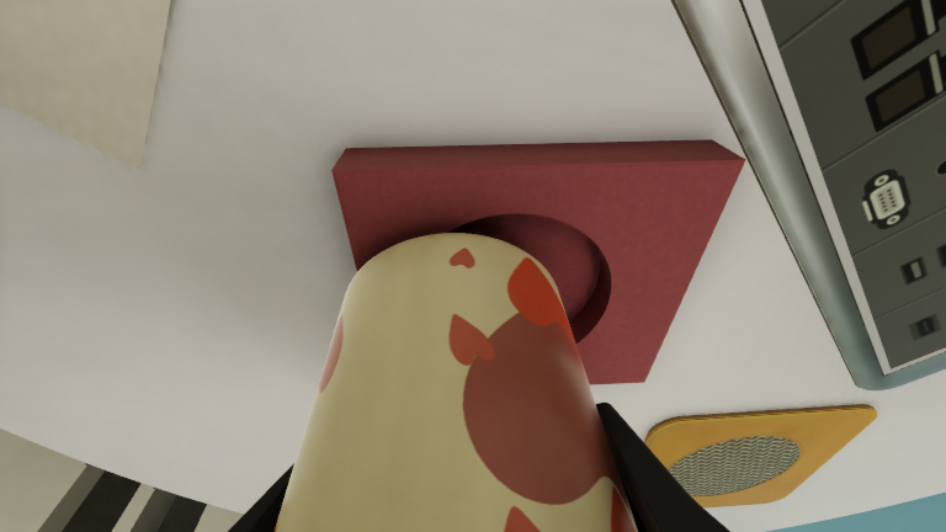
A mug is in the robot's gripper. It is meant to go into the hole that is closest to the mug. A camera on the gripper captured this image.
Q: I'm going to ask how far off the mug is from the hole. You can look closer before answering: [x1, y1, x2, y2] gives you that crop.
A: [150, 32, 650, 532]
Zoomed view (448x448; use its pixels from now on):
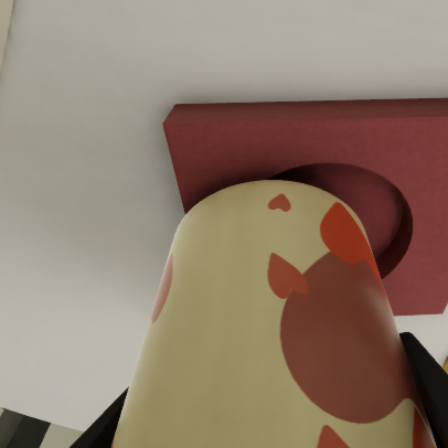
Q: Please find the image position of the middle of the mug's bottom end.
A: (271, 251)
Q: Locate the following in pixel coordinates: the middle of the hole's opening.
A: (319, 244)
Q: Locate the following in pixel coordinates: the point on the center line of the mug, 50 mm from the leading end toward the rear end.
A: (274, 372)
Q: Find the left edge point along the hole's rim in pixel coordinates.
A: (228, 252)
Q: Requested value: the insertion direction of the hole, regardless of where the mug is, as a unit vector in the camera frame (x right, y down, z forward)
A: [-0.05, -0.60, 0.80]
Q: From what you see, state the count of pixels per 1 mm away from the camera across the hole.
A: 1.7
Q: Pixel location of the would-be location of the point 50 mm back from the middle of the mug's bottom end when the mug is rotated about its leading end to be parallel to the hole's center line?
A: (272, 366)
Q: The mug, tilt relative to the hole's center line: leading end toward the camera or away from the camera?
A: toward
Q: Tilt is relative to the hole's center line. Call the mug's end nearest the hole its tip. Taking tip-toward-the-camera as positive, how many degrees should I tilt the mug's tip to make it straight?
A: -4.7 degrees
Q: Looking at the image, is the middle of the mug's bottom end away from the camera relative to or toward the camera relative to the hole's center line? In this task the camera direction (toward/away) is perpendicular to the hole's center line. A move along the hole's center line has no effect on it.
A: toward
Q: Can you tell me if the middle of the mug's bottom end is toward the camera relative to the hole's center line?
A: yes
